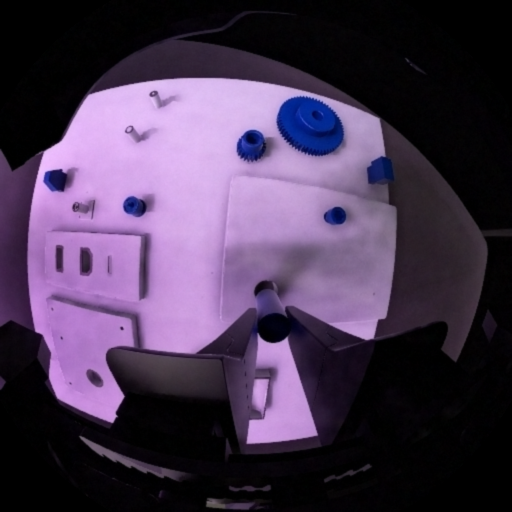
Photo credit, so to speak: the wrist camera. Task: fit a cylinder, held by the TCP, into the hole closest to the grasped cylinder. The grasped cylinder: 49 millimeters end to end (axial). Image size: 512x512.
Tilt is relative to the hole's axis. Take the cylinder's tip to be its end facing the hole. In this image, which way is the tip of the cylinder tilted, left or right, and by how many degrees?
Right, 6 degrees
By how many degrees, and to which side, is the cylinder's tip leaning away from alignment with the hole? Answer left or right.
6 degrees, right
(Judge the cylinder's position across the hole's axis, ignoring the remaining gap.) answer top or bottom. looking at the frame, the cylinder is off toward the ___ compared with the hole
bottom
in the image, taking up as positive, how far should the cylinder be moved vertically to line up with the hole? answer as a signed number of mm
+5.0 mm
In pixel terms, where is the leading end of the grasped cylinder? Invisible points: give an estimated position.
(267, 299)
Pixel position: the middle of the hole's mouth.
(266, 292)
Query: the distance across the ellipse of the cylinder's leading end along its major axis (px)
23
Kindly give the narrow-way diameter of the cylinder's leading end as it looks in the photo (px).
21
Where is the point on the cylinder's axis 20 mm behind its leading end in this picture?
(269, 308)
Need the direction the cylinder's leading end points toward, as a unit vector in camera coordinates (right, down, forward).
[-0.01, -0.06, 1.00]
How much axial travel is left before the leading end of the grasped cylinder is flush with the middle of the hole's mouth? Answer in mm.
Can't tell exactly at this size: about 0 to 6 mm. A closer look would settle it.
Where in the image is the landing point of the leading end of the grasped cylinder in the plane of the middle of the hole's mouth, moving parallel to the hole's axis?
(266, 298)
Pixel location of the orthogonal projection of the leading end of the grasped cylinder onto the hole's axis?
(266, 292)
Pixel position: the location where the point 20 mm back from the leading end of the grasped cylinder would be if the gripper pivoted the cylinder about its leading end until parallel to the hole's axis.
(273, 308)
